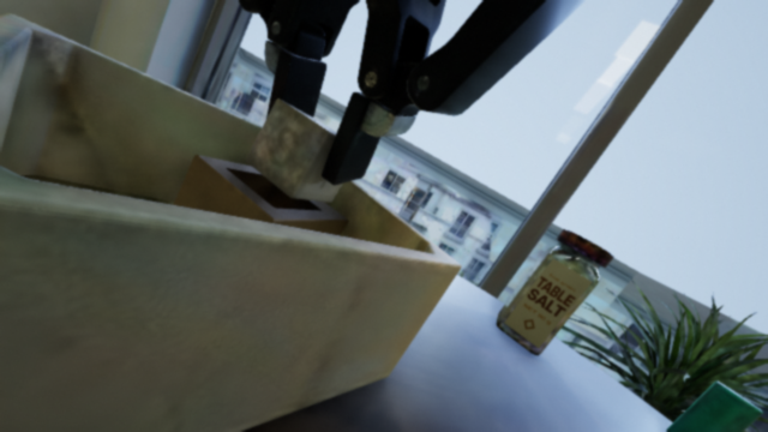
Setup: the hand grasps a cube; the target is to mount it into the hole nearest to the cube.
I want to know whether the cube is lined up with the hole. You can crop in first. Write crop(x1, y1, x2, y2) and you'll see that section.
crop(160, 80, 350, 270)
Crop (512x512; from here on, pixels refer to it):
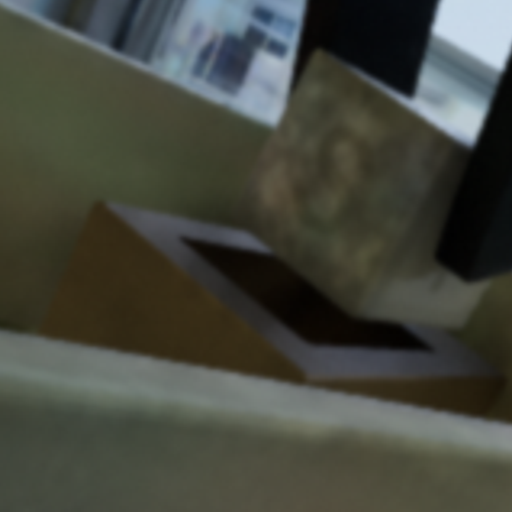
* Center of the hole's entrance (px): (315, 298)
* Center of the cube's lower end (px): (352, 279)
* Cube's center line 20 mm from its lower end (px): (408, 175)
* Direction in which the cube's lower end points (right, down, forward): [-0.53, 0.83, 0.19]
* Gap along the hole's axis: 5 mm
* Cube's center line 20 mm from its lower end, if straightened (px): (405, 173)
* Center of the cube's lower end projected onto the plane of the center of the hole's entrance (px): (338, 305)

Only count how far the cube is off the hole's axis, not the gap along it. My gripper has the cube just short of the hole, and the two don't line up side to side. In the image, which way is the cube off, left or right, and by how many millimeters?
Right, 4 mm

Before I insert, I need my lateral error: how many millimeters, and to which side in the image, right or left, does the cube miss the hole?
4 mm, right

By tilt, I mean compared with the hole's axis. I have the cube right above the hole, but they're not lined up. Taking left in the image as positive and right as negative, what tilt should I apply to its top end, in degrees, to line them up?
2°

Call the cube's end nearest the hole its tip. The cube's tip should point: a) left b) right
b
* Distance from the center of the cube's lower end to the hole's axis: 4 mm
